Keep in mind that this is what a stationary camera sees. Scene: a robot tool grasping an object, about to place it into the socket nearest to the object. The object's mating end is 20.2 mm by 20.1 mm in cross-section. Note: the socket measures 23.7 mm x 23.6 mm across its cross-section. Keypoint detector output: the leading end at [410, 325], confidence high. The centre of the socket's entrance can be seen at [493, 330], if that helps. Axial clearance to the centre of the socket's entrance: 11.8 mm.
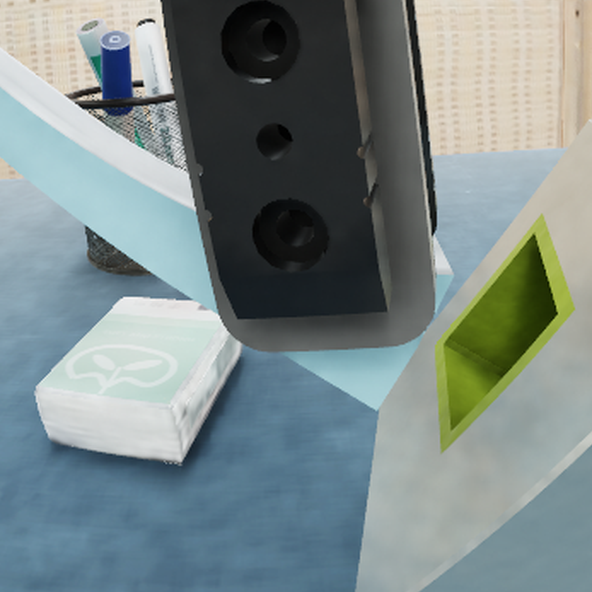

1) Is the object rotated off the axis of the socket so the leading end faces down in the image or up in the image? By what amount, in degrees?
up, 0.9°
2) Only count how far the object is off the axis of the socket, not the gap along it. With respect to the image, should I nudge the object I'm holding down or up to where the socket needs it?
up
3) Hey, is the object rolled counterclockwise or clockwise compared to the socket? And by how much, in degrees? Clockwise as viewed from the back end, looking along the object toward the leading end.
counterclockwise, 13.7°
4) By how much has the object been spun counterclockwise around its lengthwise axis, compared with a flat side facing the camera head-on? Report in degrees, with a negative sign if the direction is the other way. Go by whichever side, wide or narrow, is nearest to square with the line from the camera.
-13.9
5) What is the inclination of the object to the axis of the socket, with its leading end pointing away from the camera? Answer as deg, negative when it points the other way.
-1.4
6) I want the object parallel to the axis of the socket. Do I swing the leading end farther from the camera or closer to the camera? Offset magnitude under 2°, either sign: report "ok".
ok
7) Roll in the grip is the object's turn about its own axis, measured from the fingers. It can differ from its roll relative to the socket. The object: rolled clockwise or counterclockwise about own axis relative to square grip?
counterclockwise
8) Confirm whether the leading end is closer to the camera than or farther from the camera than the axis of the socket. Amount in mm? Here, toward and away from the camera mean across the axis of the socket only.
closer, 4.7 mm
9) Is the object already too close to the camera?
Yes
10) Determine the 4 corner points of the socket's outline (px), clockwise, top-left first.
[533, 231], [562, 309], [444, 438], [443, 342]
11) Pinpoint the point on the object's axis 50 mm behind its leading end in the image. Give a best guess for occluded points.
[76, 117]
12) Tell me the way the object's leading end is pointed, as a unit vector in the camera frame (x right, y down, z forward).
[0.85, 0.52, 0.07]
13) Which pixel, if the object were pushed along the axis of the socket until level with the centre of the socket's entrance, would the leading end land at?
[485, 368]
